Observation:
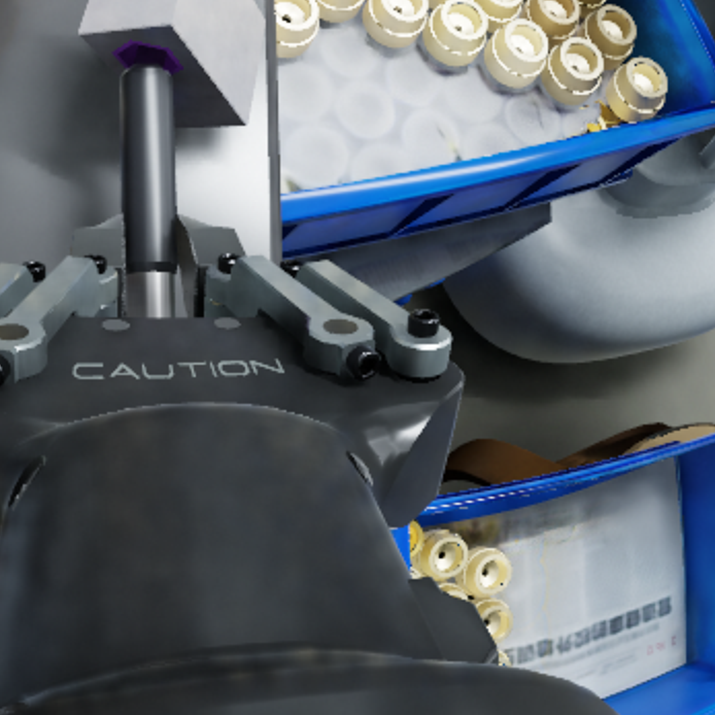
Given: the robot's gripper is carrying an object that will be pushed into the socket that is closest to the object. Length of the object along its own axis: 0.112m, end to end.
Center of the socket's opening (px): [147, 60]
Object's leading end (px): [145, 71]
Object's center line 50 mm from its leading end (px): [149, 223]
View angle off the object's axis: 66°
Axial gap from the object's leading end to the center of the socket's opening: 2.7 mm
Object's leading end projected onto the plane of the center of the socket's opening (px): [147, 64]
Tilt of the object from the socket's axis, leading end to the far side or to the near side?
Near side
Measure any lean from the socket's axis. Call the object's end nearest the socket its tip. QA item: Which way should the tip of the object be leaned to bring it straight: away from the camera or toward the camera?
The tip should be leaned 4° away from the camera.
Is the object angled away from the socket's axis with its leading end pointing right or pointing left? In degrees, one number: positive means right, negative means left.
-15
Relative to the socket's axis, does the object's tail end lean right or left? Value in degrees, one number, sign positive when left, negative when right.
-15
